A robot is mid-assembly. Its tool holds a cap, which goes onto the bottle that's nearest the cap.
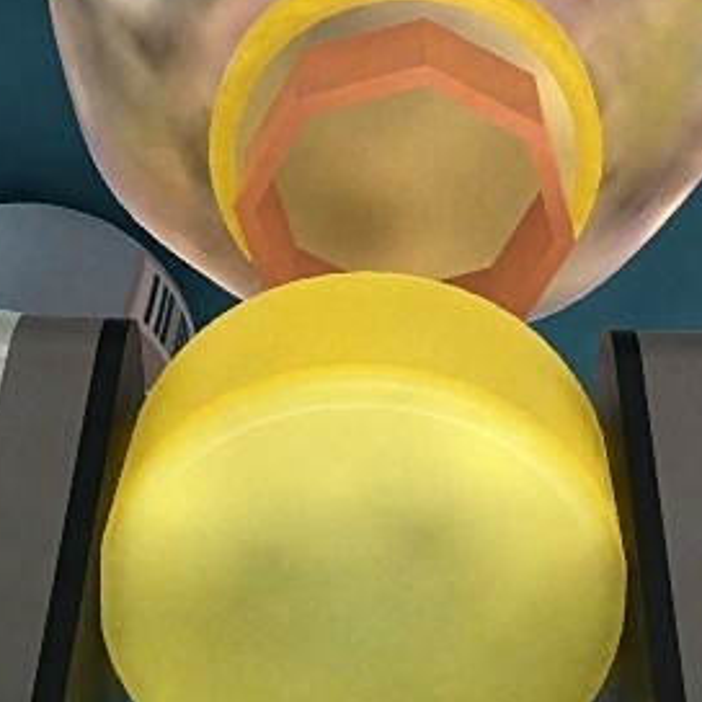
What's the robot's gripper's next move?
Move the cap 2 mm right and 8 mm to the near side. Then push it straight on.

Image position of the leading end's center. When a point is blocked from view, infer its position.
(369, 477)

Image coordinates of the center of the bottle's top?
(406, 225)

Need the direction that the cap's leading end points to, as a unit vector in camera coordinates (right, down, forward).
[-0.01, -0.37, 0.93]

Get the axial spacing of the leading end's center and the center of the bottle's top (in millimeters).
20

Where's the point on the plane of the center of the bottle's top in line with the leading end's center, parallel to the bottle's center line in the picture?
(374, 323)

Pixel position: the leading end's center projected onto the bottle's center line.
(406, 367)
